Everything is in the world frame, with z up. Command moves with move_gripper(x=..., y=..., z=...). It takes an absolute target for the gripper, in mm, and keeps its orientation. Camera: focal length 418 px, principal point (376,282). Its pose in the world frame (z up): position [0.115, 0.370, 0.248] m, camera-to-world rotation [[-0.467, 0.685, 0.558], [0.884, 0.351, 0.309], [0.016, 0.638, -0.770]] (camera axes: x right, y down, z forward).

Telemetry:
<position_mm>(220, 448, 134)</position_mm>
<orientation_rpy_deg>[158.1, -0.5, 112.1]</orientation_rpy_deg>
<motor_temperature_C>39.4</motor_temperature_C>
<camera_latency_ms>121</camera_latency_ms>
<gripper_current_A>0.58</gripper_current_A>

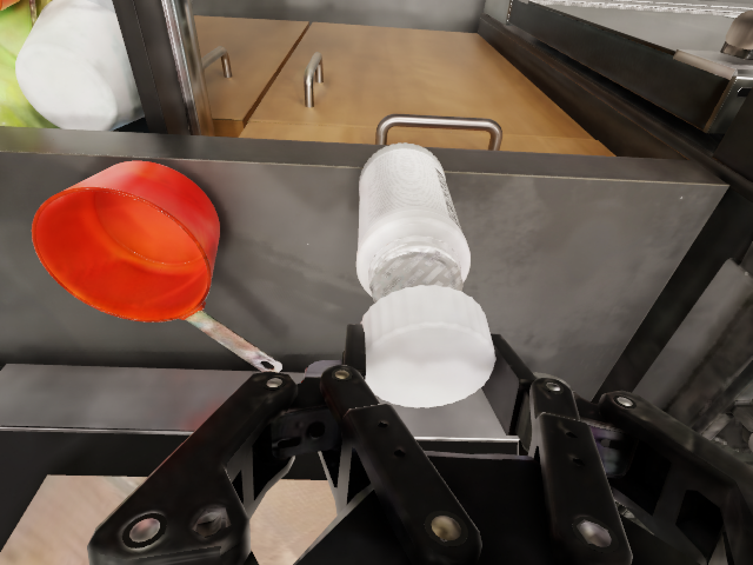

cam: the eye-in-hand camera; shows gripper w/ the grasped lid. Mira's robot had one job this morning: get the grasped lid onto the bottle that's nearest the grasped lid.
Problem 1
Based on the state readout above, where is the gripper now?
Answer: (220, 448, 134)
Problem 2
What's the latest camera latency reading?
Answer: 121 ms
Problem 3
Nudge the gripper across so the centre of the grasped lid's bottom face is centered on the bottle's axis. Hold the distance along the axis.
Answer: move_gripper(x=216, y=445, z=134)
